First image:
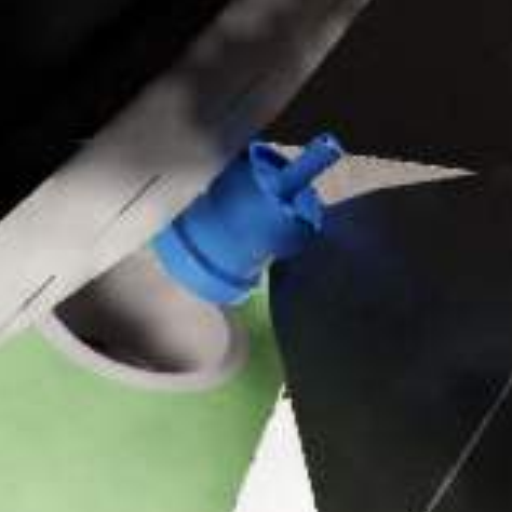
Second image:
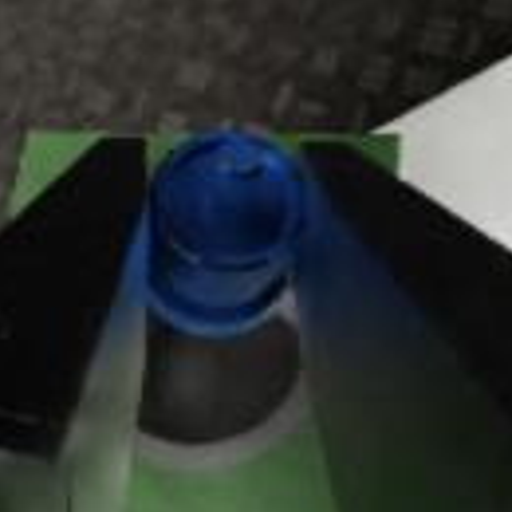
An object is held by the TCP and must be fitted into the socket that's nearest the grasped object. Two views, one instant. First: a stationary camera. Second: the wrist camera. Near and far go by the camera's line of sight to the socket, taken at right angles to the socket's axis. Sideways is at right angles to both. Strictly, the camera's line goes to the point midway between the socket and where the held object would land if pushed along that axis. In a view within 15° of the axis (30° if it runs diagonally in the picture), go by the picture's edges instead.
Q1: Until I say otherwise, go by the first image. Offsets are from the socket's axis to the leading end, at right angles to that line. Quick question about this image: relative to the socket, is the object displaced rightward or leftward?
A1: It's displaced rightward.

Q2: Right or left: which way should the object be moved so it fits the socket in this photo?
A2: left

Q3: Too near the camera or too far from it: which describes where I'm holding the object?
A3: Too far from it.

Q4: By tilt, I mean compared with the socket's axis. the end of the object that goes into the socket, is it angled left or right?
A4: left

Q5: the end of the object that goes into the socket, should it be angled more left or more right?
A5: right

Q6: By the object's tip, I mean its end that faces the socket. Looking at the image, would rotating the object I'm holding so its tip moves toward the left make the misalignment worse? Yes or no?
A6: Yes
